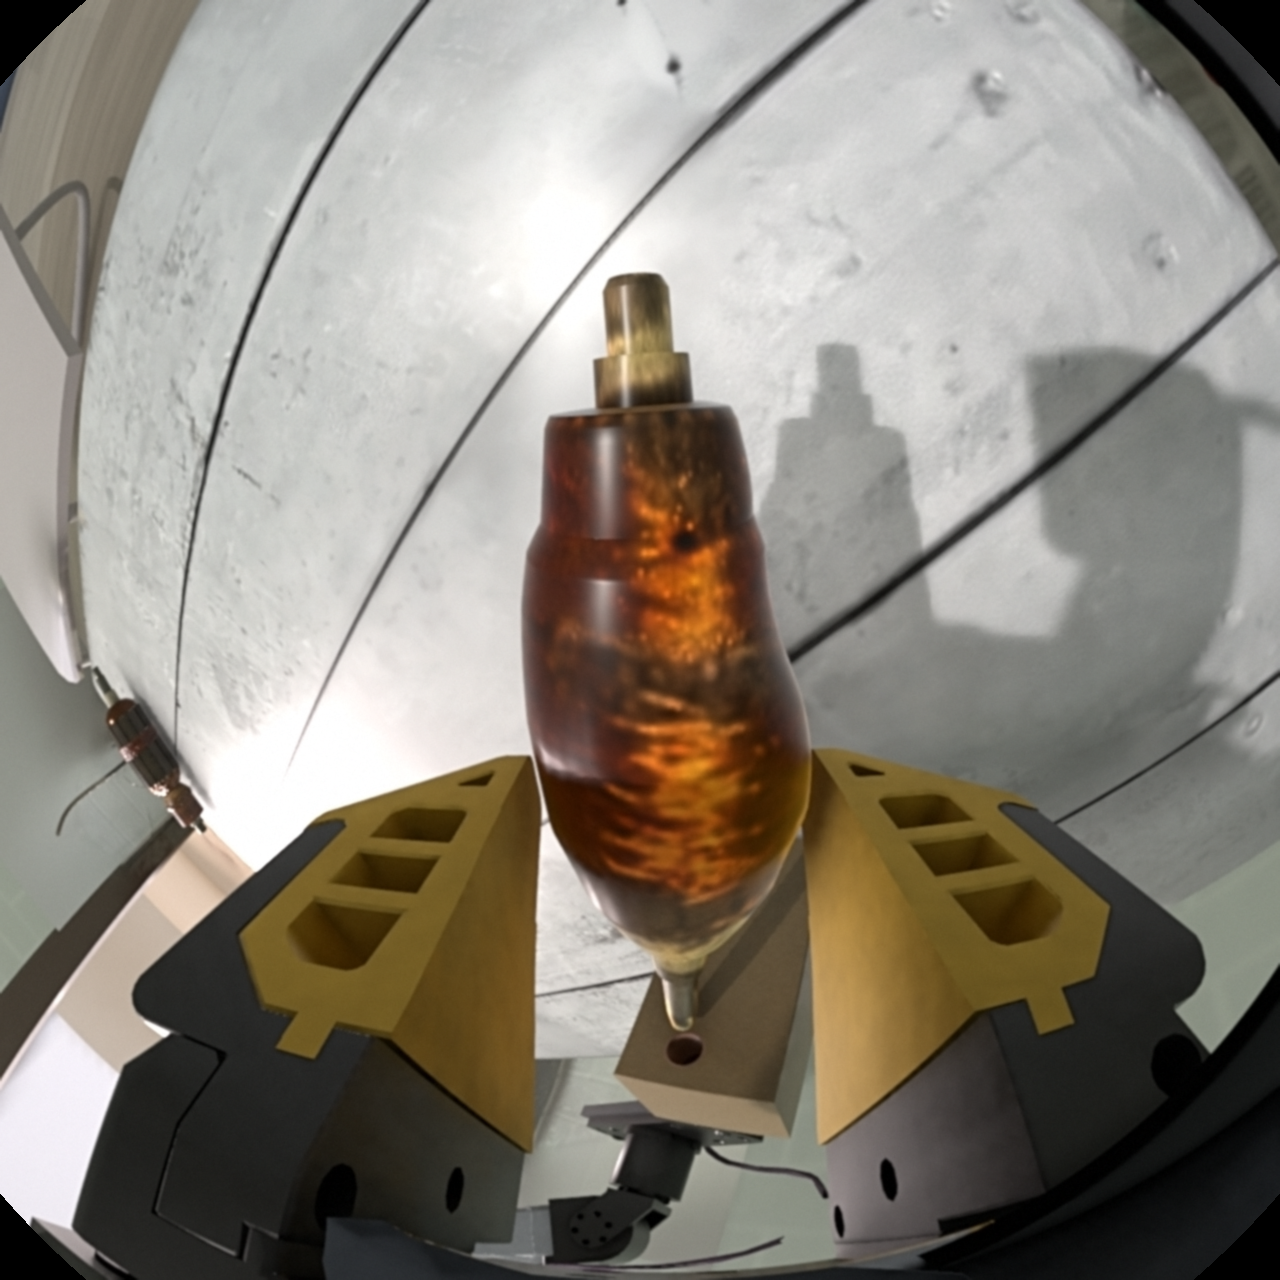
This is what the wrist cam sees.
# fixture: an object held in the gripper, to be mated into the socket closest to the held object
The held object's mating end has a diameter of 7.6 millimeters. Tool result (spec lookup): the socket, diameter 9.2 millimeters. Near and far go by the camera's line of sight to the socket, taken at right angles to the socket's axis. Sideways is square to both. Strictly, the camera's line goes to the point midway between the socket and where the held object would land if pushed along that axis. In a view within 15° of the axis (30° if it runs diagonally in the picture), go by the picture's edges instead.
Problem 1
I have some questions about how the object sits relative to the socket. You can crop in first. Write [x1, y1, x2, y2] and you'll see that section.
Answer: [590, 950, 740, 1100]
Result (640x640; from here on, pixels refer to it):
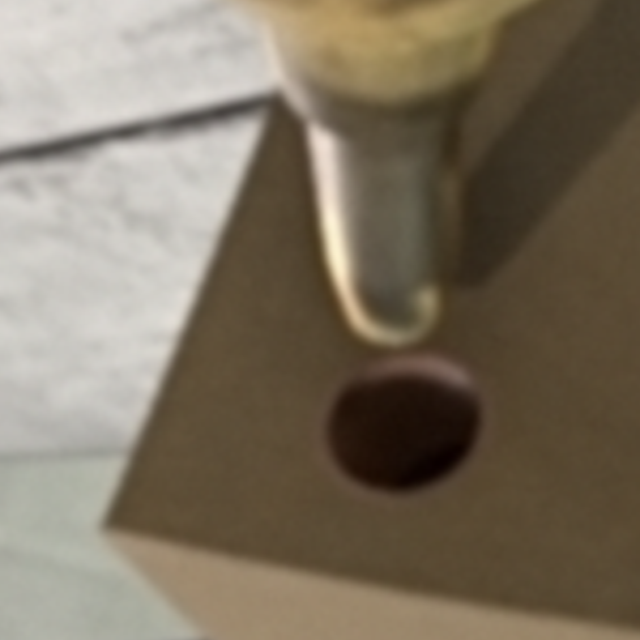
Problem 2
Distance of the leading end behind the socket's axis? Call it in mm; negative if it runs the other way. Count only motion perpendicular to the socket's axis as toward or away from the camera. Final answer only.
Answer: +6.5
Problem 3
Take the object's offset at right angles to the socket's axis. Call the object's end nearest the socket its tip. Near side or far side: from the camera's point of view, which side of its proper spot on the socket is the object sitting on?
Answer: Far side
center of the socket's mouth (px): [403, 424]
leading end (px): [397, 308]
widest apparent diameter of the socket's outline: 159 px
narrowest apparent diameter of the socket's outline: 133 px
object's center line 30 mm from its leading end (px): [376, 49]
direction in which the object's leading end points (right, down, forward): [0.09, 0.90, 0.43]
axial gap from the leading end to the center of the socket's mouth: 1.3 mm
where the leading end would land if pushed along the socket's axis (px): [402, 317]
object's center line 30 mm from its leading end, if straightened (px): [252, 65]
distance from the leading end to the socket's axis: 7.3 mm
